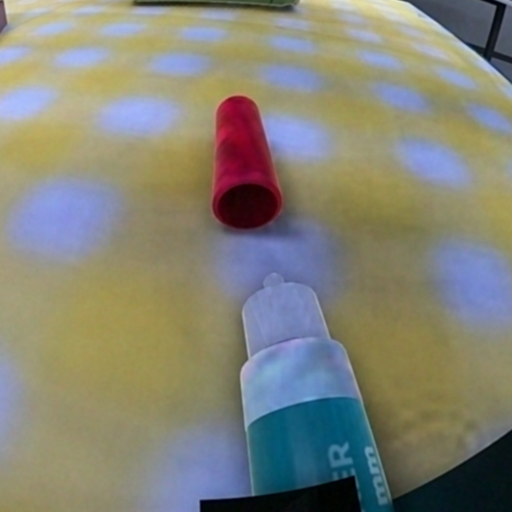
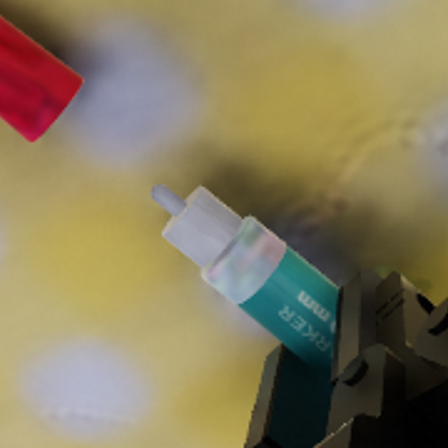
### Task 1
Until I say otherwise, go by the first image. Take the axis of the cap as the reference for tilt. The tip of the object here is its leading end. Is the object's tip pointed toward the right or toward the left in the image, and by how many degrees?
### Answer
Toward the left, 5°
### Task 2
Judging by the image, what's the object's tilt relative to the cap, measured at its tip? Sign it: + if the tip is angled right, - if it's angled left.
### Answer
-5°
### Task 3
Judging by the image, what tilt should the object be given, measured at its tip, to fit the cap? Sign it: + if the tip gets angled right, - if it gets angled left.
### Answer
5°
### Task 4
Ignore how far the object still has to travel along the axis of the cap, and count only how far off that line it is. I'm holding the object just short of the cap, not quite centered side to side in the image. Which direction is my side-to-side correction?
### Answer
Leftward.
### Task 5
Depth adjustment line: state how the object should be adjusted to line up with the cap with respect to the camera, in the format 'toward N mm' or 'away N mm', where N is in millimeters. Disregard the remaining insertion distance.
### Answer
away 4.3 mm
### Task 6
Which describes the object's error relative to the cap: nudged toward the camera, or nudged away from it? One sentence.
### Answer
It's nudged toward the camera.
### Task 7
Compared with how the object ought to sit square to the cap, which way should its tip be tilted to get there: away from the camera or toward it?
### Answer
Toward it
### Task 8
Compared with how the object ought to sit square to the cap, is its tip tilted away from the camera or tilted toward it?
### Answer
Away from the camera
